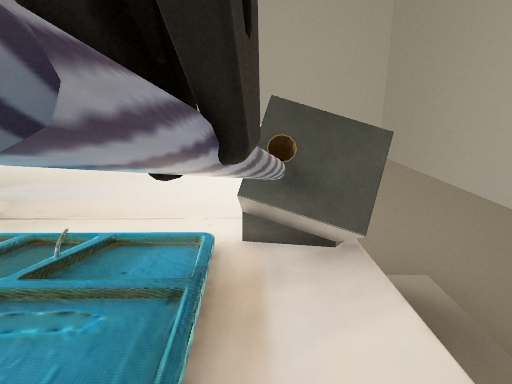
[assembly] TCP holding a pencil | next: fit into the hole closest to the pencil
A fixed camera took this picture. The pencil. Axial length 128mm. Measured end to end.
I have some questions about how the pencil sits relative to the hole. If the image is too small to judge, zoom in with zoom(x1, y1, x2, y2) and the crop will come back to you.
zoom(210, 100, 330, 220)
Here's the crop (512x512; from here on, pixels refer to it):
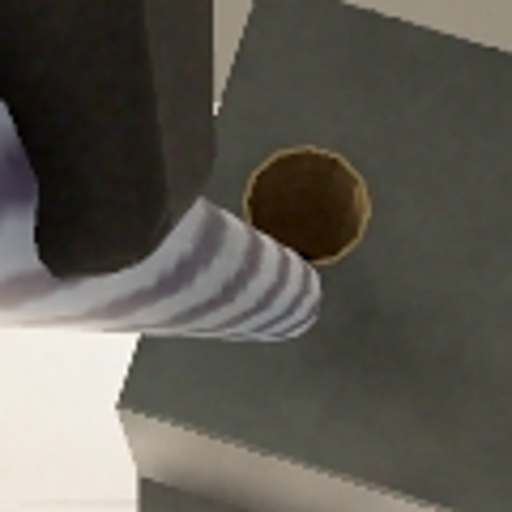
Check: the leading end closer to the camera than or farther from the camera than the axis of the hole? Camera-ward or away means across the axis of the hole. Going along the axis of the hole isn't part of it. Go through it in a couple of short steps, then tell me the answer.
Leading end at [277, 295], hole at [306, 206]
Gap along the axis ≈ 2.8 mm
Pushed straight in, it lands at [275, 303]
Its miss has a component of 101.9 px closer to the camera
Scale that way ≈ 11.46 px/mm
Offset = 101.9 / 11.46 = 8.9 mm
Final answer: closer
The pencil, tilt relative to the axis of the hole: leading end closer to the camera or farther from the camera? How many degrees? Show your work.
Leading end at [277, 295]
30 mm back along its center line: [216, 277]
If it were straight, that would be at [301, 177]
The difference has a component of 110.8 px closer to the camera
At about 15.59 px/mm, that's 110.8 / 15.59 = 7.1 mm
Its rear end leans asin(7.1 / 30) = 14° that way, so its leading end points farther from the camera
Final answer: farther, 14°
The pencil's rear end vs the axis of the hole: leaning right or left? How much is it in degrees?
left, 7°
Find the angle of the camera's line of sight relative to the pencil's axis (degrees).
7°
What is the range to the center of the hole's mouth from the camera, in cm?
12.6 cm
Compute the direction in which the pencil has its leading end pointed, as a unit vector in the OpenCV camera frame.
[0.18, -0.03, 0.98]
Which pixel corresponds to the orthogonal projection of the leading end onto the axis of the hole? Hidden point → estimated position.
[308, 196]
